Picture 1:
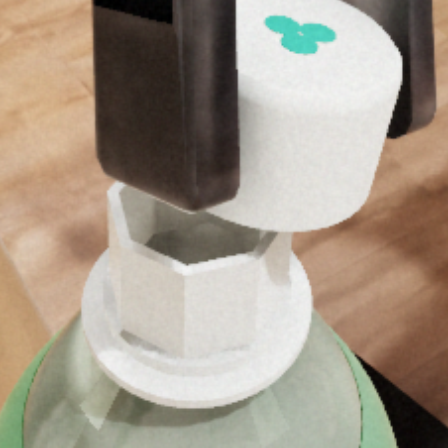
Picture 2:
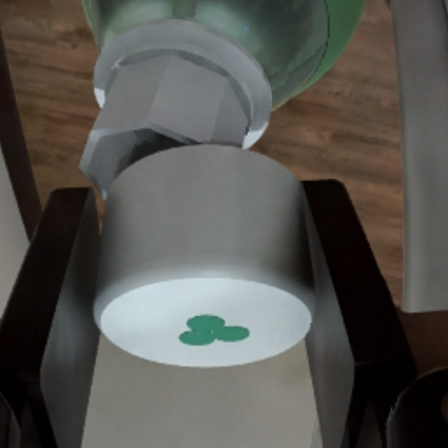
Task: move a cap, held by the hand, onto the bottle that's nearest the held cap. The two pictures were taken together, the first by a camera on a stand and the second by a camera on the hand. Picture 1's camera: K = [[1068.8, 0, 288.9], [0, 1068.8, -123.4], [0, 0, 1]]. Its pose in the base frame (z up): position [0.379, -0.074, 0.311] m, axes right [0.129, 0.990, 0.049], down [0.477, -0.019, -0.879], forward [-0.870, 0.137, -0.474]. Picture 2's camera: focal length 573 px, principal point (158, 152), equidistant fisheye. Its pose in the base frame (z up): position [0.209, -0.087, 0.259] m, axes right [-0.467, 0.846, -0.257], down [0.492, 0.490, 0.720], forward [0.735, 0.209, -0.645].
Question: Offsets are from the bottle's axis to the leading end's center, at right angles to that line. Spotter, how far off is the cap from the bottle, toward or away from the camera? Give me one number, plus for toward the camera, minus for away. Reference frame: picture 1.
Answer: -4.4 mm
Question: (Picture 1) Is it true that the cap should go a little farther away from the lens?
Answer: No
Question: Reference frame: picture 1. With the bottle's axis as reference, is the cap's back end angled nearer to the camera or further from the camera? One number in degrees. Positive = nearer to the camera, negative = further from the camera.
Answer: -8
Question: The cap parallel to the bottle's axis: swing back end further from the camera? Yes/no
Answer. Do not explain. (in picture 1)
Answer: no
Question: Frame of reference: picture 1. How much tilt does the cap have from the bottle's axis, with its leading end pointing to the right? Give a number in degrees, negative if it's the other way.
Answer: -10
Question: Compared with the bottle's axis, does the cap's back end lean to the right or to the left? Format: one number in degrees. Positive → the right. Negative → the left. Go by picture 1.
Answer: 10
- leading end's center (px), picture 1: (262, 155)
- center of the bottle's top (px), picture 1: (201, 199)
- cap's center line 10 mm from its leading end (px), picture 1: (277, 92)
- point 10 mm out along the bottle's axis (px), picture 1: (201, 142)
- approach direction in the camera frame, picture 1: [-0.05, 0.88, 0.47]
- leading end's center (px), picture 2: (205, 213)
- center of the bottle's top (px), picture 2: (153, 178)
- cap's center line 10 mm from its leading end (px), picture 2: (206, 271)
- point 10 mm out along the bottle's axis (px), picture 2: (135, 230)
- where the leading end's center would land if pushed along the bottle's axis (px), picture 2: (210, 194)
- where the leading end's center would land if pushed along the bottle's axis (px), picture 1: (261, 176)
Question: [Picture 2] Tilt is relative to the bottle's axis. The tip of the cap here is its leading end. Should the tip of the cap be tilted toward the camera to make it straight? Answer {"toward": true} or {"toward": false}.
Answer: {"toward": true}
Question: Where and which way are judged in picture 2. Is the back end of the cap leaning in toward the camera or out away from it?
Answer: toward
